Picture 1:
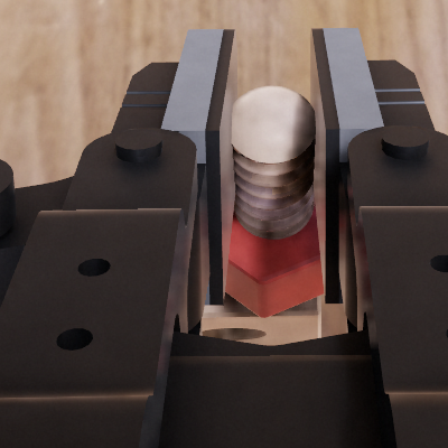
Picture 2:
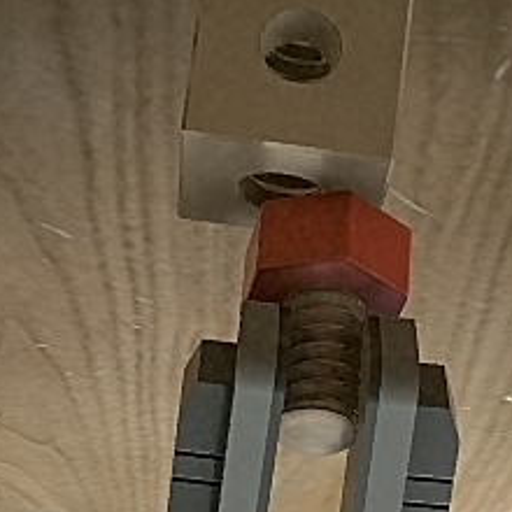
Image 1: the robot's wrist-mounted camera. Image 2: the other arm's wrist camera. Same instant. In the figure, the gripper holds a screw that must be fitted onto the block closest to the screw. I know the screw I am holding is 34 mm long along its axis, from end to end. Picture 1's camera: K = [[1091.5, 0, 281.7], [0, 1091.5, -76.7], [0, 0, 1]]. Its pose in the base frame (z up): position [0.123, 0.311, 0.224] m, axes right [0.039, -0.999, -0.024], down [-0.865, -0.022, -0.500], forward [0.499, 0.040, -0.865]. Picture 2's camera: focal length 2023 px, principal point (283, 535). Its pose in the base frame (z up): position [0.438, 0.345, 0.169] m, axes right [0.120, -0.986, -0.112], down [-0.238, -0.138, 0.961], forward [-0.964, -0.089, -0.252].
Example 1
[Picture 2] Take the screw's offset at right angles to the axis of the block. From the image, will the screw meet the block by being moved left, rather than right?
Yes
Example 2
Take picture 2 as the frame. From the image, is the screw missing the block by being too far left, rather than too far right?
No
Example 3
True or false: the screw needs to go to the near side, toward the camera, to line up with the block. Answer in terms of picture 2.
True
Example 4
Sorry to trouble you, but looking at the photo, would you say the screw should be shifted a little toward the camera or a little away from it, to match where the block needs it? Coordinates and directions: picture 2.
toward
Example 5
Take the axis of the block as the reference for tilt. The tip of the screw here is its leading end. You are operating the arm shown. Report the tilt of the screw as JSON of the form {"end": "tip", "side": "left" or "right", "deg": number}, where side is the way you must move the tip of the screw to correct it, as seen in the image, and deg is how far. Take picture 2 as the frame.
{"end": "tip", "side": "right", "deg": 1.8}
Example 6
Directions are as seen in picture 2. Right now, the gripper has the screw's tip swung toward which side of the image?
Left
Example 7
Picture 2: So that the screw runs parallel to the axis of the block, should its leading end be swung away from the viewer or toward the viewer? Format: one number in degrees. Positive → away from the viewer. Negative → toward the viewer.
-13.6
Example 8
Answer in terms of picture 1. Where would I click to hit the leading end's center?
(273, 241)
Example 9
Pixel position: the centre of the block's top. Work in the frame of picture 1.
(226, 220)
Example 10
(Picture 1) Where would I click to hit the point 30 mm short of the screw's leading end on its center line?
(271, 135)
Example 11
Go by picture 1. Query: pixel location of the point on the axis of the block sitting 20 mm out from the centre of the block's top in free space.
(216, 183)
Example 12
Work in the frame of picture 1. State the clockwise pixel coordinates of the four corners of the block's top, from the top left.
(137, 132), (316, 128), (322, 315), (128, 319)
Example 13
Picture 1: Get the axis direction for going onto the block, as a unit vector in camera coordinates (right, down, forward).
[0.02, 0.50, 0.87]
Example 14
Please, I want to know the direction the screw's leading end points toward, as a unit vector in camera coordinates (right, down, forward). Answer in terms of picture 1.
[0.00, 0.69, 0.72]
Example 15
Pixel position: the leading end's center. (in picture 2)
(328, 239)
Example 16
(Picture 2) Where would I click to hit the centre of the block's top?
(280, 192)
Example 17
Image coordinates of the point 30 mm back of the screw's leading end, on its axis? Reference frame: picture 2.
(315, 414)
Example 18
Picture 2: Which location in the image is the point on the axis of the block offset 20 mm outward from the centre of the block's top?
(264, 322)
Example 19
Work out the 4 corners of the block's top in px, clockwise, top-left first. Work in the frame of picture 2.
(178, 133), (396, 162), (372, 246), (175, 220)
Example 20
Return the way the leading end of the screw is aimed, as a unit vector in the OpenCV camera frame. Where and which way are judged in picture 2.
[0.07, -0.88, 0.47]
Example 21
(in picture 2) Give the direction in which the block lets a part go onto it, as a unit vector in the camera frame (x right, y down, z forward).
[0.11, -0.96, 0.25]
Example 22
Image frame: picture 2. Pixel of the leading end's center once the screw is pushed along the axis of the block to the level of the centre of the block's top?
(331, 212)
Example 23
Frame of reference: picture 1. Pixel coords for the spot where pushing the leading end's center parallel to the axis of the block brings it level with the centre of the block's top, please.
(274, 248)
